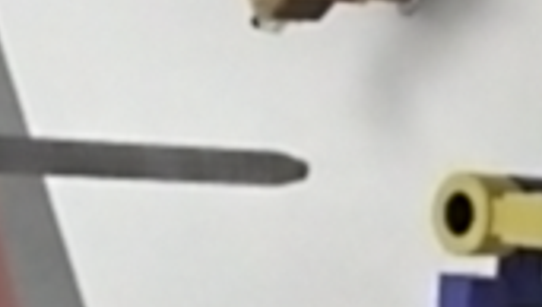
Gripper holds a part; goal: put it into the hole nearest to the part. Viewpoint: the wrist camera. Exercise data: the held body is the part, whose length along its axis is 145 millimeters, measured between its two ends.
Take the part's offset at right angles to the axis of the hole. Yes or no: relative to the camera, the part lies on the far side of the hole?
Yes

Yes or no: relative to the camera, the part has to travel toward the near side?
Yes

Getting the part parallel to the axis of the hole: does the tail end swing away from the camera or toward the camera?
toward

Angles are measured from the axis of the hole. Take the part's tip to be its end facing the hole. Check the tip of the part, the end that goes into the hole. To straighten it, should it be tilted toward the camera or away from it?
Away from it
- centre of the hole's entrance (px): x=458, y=213
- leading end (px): x=304, y=170
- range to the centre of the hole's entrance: 25.8 cm
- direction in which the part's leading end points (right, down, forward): [0.95, 0.05, 0.31]
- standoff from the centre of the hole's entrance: 27 mm
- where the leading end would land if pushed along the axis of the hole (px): x=440, y=176
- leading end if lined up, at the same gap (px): x=320, y=208
